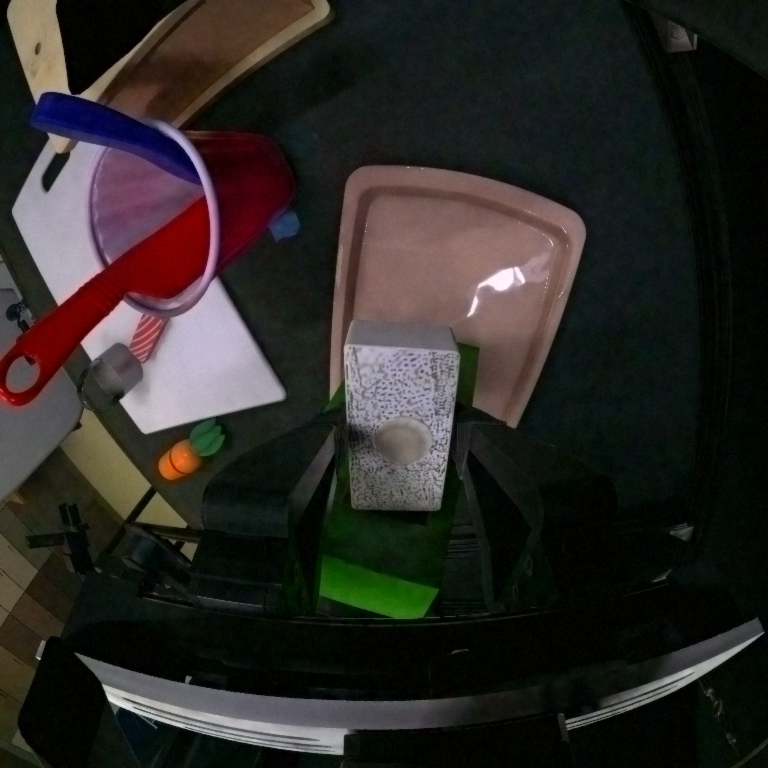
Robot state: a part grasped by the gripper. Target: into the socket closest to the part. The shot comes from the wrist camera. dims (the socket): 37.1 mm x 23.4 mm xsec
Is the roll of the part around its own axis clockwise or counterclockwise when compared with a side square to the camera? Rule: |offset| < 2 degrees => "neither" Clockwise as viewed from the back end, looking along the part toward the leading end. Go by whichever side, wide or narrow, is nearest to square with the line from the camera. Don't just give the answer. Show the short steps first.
Across its leading end, its midline runs from (353, 491) to (438, 492)
Square to the camera, that would run from (354, 490) to (438, 493)
So it's rolled about 1° counterclockwise
So: neither

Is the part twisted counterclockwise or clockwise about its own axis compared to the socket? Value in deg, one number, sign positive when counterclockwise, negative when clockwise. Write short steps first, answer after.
Across its leading end, its midline runs from (353, 491) to (438, 492)
Matched to the socket, that would run from (355, 484) to (437, 499)
So it's rolled about 13° counterclockwise
So: +13

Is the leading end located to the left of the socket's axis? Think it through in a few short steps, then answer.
Leading end at (396, 492), socket at (391, 495)
Gap along the axis ≈ 2.9 mm
Pushed straight in, it lands at (395, 496)
Its miss has a component of 4.2 px right
Scale that way ≈ 2.32 px/mm
Offset = 4.2 / 2.32 = 1.8 mm
So: no

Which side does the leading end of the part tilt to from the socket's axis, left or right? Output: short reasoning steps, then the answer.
Leading end at (396, 492)
50 mm back along its center line: (399, 392)
If it were straight, that would be at (414, 403)
The difference has a component of 16.3 px left
At about 2.9 px/mm, that's 16.3 / 2.9 = 5.6 mm
Its back end leans asin(5.6 / 50) = 6° that way, so its leading end points right
So: right

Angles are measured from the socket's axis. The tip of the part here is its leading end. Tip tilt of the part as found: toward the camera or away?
As found, the tip is tilted 7° toward the camera.

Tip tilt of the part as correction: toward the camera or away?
As correction, the tip should be tilted 7° away from the camera.
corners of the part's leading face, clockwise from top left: (356, 474), (436, 475), (440, 511), (351, 509)
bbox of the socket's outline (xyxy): [341, 464, 437, 527]
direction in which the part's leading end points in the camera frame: [-0.01, 0.86, 0.50]
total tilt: 9 degrees
